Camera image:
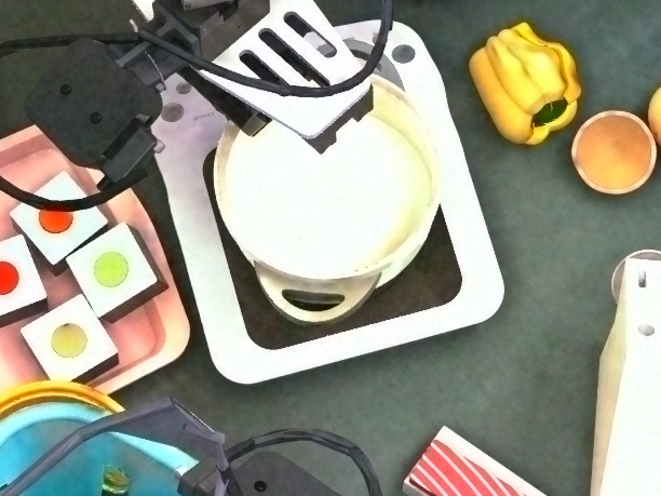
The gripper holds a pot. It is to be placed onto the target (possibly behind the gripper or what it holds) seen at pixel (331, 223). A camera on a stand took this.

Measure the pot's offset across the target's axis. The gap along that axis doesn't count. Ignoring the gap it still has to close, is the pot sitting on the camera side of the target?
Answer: No

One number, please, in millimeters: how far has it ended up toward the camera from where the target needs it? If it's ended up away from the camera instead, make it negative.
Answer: -1 mm

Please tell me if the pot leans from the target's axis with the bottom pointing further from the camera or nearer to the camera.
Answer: Nearer

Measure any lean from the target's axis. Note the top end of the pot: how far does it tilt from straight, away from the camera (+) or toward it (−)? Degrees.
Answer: 2°

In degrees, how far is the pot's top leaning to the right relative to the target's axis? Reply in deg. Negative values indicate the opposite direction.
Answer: -3

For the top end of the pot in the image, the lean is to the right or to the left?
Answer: left

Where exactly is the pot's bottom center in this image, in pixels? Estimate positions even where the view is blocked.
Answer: (332, 211)

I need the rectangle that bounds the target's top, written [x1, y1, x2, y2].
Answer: [148, 59, 516, 392]

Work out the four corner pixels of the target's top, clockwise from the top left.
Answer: (148, 134), (436, 59), (516, 313), (221, 392)

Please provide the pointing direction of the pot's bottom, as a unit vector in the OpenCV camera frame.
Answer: [0.02, 0.37, 0.93]

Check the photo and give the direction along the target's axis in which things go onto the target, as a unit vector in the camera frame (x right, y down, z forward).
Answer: [-0.03, 0.33, 0.94]

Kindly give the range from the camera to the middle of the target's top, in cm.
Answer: 163.8 cm

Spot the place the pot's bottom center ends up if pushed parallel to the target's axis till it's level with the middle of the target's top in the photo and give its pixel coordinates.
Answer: (331, 220)

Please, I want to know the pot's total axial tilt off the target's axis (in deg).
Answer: 4°
